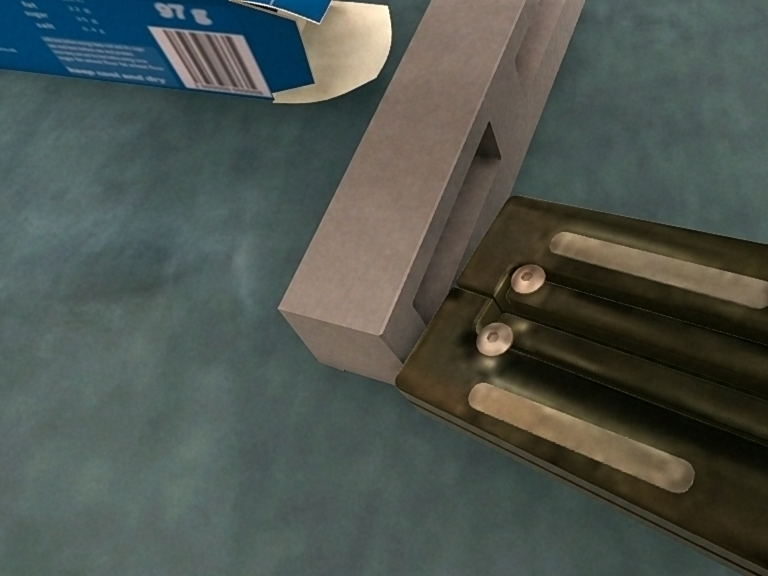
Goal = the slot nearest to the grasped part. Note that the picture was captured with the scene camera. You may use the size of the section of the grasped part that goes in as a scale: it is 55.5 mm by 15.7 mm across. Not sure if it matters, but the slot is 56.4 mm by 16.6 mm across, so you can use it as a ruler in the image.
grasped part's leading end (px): (464, 300)
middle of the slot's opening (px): (461, 224)
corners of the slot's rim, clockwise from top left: (489, 119), (501, 158), (431, 333), (411, 304)
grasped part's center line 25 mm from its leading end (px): (556, 331)
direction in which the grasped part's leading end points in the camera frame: [-0.72, -0.26, 0.65]
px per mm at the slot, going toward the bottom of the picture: 3.8
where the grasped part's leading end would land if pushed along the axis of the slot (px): (429, 292)
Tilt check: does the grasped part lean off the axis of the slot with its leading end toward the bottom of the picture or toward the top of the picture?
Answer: up
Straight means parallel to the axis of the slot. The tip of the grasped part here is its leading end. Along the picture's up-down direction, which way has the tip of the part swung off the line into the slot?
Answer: Upward
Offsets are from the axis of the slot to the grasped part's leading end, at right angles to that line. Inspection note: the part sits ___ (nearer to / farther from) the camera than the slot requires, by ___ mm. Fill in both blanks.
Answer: Nearer to, 12 mm
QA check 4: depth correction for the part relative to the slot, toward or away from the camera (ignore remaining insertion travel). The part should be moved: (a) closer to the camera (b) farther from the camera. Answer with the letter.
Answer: b
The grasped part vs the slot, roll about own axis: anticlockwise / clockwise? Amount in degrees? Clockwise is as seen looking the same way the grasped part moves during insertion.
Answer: 2.2° clockwise
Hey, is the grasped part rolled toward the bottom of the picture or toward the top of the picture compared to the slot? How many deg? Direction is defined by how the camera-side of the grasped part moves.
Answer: 2.2° up
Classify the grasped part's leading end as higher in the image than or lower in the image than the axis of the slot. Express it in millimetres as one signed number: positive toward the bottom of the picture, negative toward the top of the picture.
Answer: 18
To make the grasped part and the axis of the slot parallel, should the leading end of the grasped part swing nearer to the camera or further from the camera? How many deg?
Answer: 12.6° nearer
